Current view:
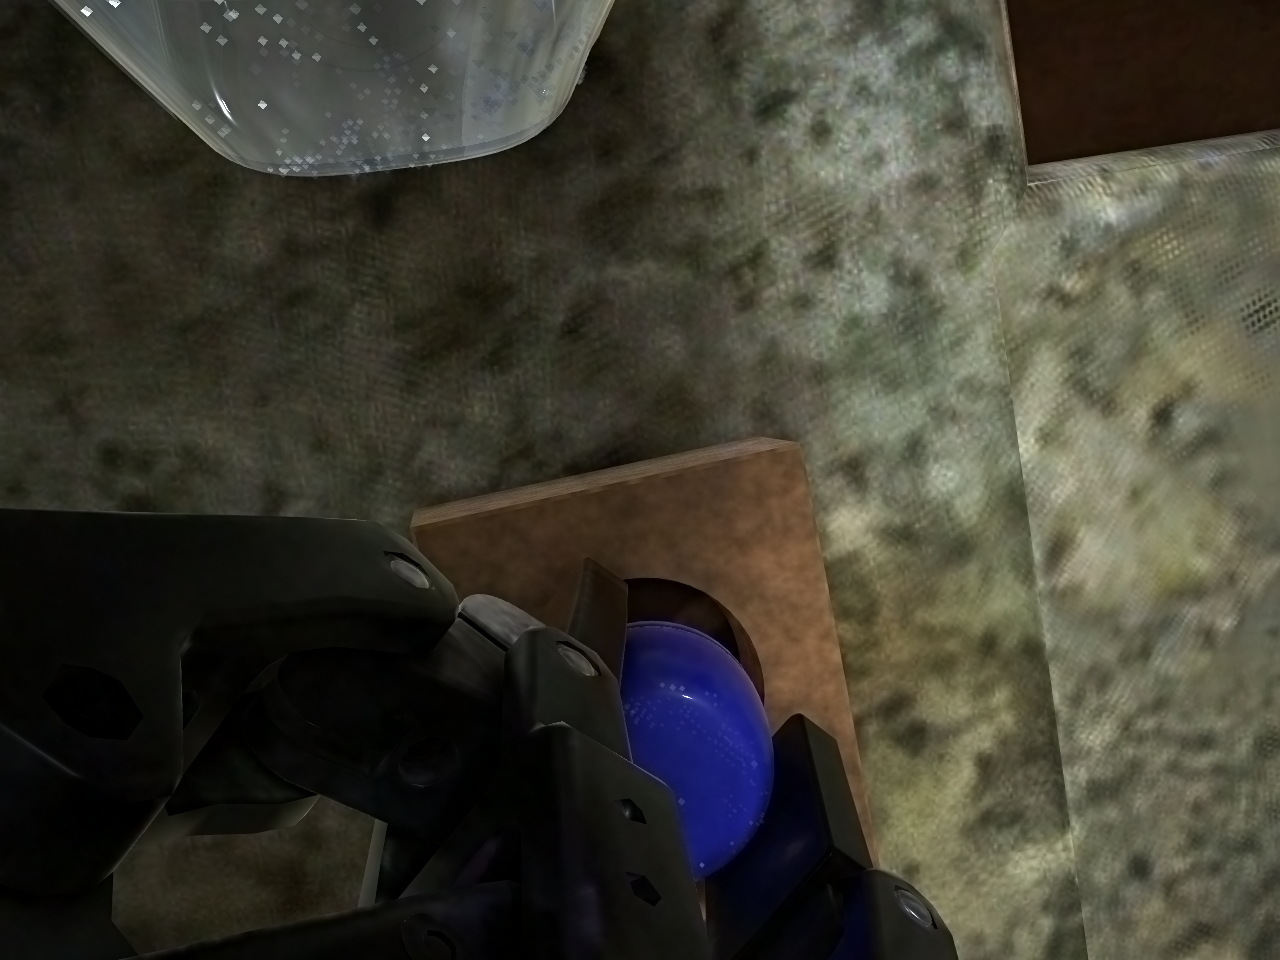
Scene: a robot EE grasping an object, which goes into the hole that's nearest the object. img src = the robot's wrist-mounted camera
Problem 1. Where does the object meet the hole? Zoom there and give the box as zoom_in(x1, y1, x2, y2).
zoom_in(390, 440, 900, 950)
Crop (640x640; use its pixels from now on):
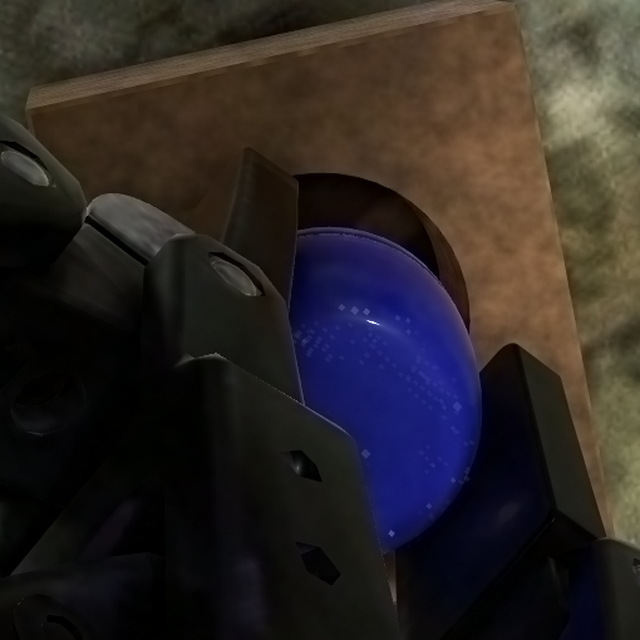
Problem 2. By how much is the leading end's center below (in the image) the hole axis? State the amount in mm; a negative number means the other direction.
-0.1
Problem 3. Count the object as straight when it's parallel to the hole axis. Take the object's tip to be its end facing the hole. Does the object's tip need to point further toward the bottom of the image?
Yes
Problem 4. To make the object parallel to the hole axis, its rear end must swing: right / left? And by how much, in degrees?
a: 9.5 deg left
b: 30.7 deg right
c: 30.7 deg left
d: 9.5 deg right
d
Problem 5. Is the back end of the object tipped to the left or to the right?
left
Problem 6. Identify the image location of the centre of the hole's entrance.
(317, 329)
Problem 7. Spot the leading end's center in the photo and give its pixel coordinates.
(328, 346)
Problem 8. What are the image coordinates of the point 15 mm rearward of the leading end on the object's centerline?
(329, 405)
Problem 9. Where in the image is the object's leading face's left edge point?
(197, 343)
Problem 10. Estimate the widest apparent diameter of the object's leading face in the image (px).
261 px
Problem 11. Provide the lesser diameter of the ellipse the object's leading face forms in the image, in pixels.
241 px
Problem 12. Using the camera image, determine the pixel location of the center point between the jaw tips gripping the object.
(349, 326)
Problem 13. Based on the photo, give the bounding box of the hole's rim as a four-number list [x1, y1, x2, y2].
[160, 173, 469, 481]
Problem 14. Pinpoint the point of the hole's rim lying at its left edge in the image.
(158, 336)
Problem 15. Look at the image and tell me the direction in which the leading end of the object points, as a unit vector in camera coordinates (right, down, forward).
[0.01, -0.21, 0.98]
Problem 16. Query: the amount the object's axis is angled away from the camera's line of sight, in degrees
23.0 deg
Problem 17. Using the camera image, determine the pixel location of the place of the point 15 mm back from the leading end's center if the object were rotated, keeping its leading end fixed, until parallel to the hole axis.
(353, 385)
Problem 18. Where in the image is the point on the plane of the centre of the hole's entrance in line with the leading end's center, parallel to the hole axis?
(317, 328)
